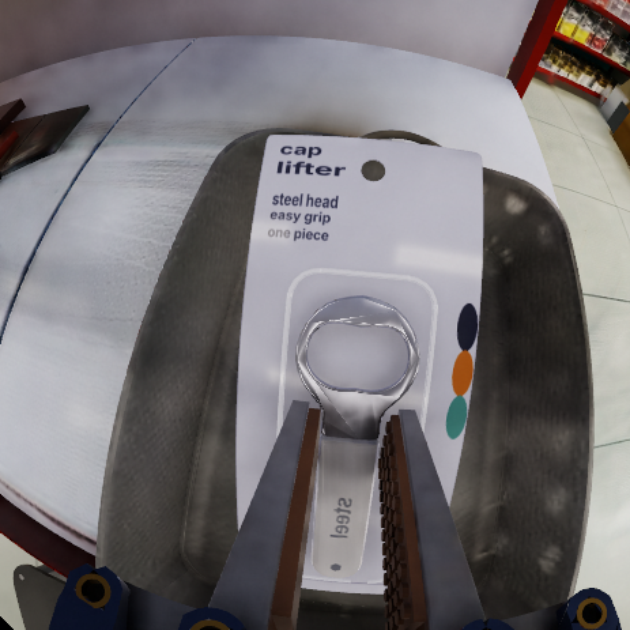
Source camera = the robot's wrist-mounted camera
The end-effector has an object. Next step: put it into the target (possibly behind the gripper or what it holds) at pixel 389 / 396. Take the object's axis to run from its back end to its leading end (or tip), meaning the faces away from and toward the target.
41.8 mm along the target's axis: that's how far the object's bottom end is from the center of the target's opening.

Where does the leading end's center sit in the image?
[353, 402]

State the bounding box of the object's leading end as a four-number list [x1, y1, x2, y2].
[241, 136, 481, 591]

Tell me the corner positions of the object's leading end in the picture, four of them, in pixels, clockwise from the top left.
[268, 136], [481, 154], [424, 591], [241, 575]

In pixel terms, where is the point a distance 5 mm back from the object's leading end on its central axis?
[352, 407]

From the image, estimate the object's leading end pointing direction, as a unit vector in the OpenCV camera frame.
[0.03, 0.08, 1.00]

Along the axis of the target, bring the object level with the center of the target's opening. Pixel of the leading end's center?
[341, 412]

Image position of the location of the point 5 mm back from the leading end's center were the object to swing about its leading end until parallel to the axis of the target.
[355, 400]

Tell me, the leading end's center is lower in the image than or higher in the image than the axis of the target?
Lower

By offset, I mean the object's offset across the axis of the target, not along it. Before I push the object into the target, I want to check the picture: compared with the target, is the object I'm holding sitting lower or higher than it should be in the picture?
lower

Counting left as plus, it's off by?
20.4 mm

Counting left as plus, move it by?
-20.4 mm

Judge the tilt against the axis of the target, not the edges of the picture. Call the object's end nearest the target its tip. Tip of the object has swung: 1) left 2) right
2

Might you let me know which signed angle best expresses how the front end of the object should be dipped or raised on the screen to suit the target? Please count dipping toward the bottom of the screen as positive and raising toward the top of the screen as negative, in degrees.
+22°

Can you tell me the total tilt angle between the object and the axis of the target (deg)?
23°
